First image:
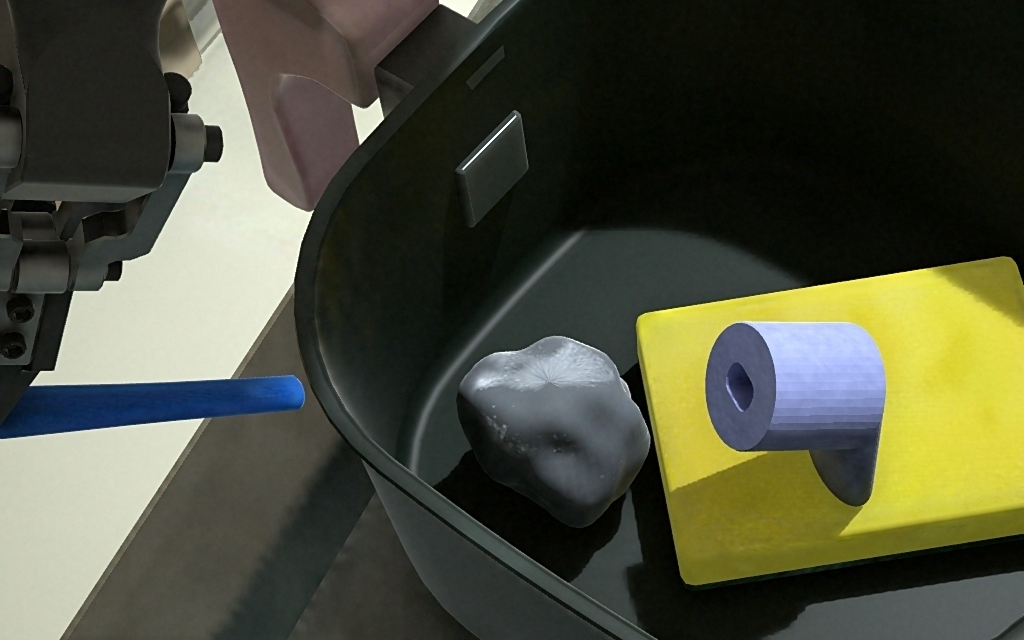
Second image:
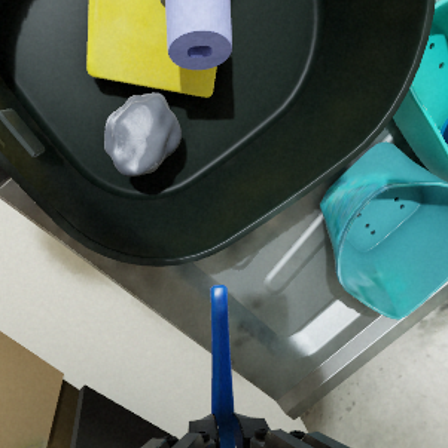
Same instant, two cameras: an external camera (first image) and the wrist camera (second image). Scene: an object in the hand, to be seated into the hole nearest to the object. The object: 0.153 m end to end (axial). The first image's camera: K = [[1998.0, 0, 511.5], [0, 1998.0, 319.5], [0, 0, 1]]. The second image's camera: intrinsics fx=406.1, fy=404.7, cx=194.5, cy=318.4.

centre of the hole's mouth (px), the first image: (739, 386)
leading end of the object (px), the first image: (301, 392)
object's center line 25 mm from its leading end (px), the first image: (195, 399)
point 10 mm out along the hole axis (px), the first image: (707, 386)
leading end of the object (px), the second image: (218, 284)
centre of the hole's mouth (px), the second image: (199, 51)
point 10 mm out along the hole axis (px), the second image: (200, 71)
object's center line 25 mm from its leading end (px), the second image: (220, 331)
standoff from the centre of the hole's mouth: 124.1 mm
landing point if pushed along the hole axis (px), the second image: (207, 46)
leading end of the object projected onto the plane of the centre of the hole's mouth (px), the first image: (751, 388)
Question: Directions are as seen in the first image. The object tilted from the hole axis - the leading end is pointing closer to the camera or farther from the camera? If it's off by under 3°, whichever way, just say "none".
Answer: closer
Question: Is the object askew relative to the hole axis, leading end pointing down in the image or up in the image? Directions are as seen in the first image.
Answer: up
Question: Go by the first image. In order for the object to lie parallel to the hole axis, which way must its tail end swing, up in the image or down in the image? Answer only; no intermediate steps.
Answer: up
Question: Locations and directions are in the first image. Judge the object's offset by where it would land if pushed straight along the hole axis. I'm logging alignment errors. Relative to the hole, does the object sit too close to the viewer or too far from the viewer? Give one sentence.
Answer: It sits too close to the viewer.
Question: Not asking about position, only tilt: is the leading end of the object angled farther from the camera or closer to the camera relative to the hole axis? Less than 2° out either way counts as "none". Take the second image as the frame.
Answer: closer
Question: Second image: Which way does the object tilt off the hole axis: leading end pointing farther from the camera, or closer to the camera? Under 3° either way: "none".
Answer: closer
